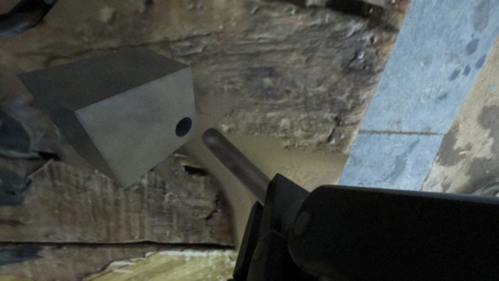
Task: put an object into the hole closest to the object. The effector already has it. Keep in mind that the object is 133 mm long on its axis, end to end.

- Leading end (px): (206, 133)
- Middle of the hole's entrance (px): (183, 127)
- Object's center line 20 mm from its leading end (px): (227, 153)
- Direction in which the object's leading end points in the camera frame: [-0.70, -0.59, 0.39]
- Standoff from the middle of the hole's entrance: 15.7 mm
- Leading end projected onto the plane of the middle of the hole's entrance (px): (186, 123)
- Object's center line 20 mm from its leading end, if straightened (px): (233, 147)
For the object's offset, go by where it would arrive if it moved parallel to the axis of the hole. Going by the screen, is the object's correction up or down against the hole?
The correction is down on the screen.
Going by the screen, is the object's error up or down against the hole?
The error is up on the screen.
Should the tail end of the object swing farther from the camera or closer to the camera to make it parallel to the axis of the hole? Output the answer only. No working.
Farther
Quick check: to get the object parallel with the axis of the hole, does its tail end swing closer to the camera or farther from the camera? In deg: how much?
6 degrees farther
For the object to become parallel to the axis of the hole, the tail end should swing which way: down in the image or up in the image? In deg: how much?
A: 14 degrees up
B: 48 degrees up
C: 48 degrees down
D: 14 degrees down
A
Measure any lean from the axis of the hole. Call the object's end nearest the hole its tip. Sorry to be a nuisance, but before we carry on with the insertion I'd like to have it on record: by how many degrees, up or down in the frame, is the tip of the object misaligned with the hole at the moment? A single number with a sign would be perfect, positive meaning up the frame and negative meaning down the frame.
+14°
